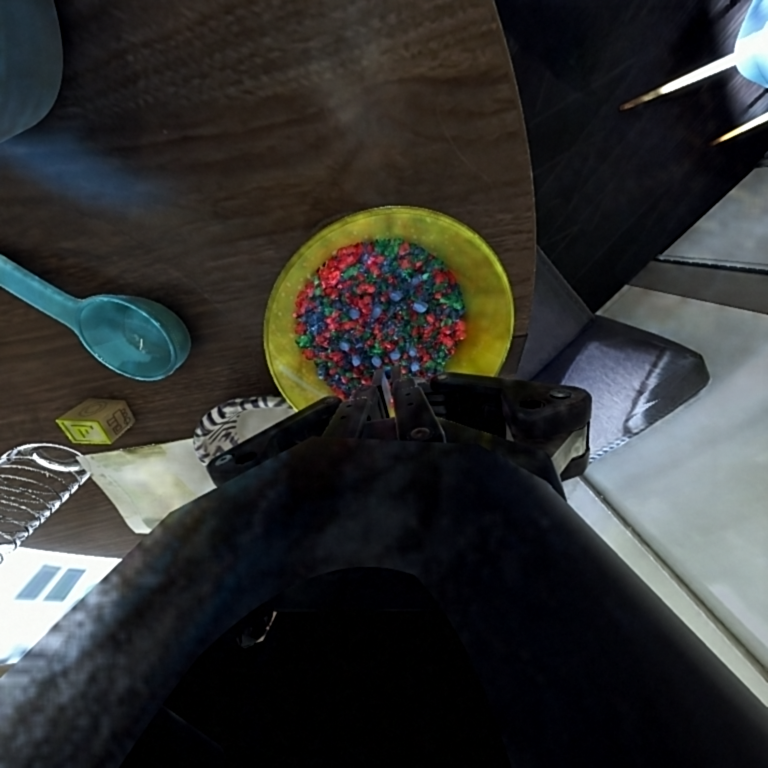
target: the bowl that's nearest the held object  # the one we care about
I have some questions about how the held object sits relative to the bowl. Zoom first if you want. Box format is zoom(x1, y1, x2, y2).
zoom(210, 90, 650, 530)
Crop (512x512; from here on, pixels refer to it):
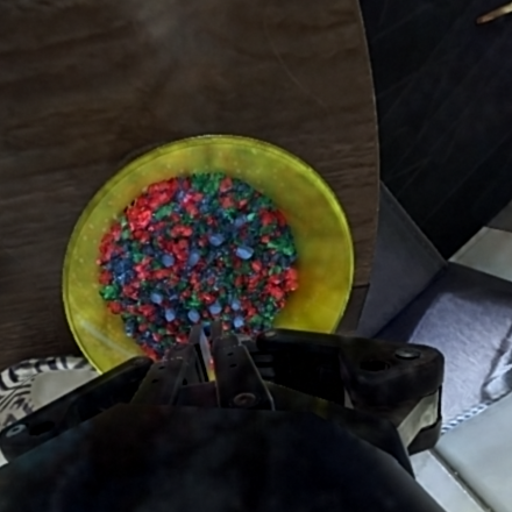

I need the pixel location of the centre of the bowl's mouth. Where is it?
(215, 314)

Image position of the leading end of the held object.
(207, 327)

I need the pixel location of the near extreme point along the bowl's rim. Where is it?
(164, 154)

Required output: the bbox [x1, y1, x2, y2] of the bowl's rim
[67, 144, 348, 407]

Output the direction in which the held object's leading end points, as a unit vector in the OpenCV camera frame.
[-0.07, -0.68, 0.73]

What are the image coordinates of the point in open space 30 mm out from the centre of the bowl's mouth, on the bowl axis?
(226, 341)

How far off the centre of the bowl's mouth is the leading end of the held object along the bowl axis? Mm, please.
9 mm

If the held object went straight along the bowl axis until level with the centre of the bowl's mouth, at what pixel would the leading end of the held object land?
(205, 320)

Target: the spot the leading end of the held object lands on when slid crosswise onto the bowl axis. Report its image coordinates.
(218, 321)

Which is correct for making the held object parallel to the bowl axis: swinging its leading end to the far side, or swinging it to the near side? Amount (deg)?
Can't tell exactly from this view: somewhere between 22° to the near side and 13° to the far side. A closer look or another angle would help.

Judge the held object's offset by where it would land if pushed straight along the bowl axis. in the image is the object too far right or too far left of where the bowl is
too far left

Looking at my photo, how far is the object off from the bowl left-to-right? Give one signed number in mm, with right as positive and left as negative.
-7 mm

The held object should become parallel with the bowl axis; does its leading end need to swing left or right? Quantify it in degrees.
Hard to tell from this view: somewhere between 30° left and 4° right. A closer look or another angle would help.

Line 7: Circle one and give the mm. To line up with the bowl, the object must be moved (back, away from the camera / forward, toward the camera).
Forward, toward the camera, 2 mm

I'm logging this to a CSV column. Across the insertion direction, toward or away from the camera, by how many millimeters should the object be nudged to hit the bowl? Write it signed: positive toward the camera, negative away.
2
